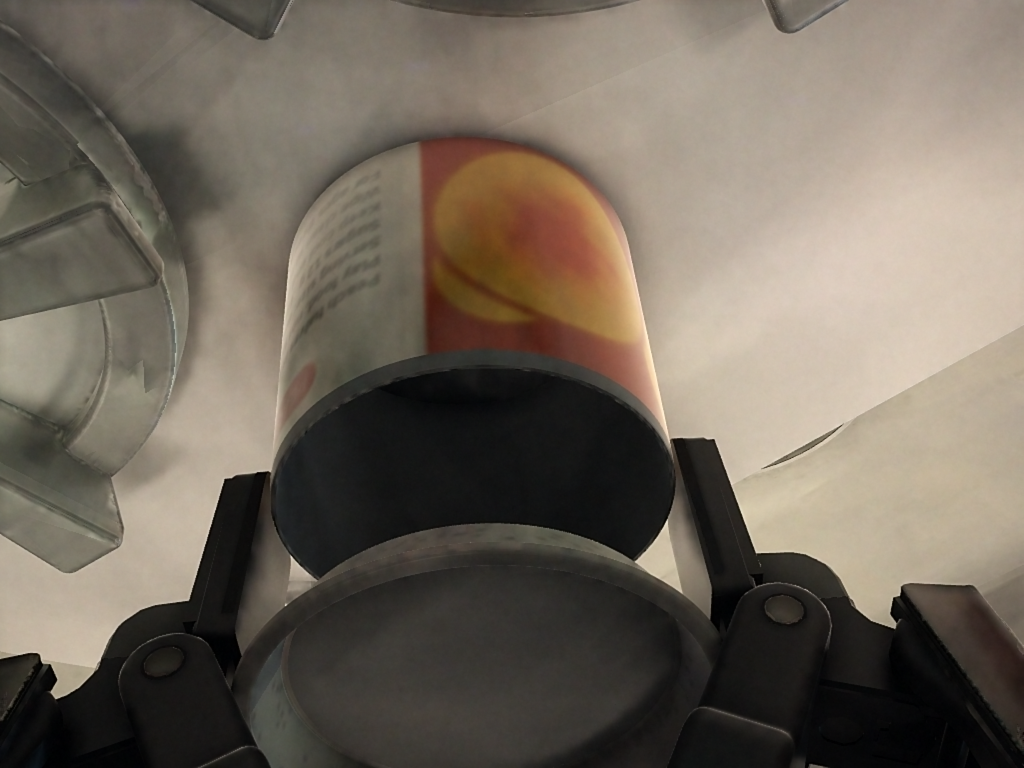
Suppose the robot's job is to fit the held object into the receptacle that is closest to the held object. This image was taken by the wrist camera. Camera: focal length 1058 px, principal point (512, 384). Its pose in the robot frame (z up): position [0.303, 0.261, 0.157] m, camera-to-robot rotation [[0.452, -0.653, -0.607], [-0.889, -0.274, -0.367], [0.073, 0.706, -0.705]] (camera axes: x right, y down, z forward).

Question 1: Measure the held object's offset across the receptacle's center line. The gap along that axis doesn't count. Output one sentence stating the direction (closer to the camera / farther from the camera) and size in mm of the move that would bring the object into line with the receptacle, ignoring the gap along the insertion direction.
Move it 1 mm closer to the camera.

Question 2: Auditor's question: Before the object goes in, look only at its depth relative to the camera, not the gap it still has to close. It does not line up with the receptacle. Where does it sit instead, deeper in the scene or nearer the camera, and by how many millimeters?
Deeper in the scene, 1 mm
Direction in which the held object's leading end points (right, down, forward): [-0.05, -0.62, 0.78]

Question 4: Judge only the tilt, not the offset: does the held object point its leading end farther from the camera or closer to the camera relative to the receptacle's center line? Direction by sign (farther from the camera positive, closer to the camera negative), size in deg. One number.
7

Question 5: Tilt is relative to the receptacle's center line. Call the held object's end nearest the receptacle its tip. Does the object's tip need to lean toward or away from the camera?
It needs to lean toward the camera.
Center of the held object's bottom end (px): (483, 665)

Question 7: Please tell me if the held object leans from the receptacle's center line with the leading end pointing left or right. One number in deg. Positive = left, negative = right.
-1

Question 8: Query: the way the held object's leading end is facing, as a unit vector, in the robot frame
[-0.10, -0.07, -0.99]
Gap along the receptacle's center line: 26 mm
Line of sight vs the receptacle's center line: 52°
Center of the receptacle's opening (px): (475, 509)
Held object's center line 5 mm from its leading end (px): (484, 696)
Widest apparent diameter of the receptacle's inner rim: 394 px
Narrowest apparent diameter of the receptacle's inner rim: 247 px

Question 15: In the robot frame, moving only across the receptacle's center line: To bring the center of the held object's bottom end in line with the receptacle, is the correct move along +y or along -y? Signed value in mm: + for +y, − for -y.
0

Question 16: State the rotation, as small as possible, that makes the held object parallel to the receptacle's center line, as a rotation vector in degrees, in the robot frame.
[4, -6, 0]
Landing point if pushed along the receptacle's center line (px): (474, 514)
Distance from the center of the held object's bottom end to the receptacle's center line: 1 mm
